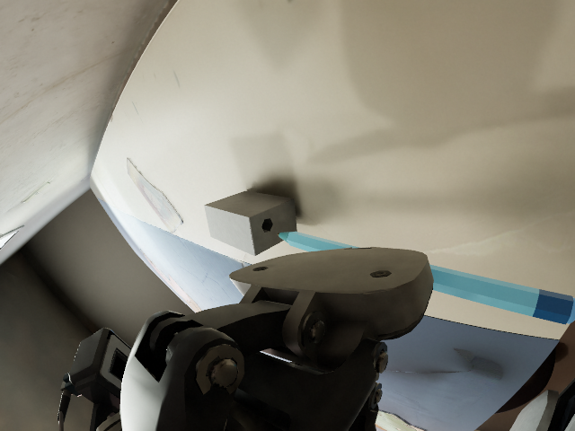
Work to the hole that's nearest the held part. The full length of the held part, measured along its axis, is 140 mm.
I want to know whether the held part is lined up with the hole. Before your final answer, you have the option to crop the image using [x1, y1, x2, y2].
[240, 170, 350, 280]
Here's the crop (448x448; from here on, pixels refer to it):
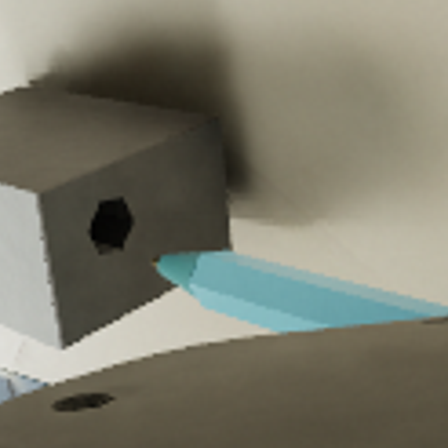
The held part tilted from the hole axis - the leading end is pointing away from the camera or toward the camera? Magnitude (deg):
12° away
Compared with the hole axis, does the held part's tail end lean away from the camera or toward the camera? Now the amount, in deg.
12° toward
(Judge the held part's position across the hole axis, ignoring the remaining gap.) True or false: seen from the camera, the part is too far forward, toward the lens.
True
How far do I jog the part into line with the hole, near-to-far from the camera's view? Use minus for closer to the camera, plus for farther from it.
+1.8 mm
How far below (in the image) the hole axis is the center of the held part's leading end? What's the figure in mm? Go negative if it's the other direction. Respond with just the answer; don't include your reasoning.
3.1
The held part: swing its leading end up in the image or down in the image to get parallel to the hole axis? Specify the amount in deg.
0°
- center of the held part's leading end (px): [152, 260]
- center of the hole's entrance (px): [111, 226]
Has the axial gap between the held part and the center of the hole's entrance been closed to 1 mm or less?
no
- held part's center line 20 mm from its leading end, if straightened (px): [264, 293]
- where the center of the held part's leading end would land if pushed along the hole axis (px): [97, 243]
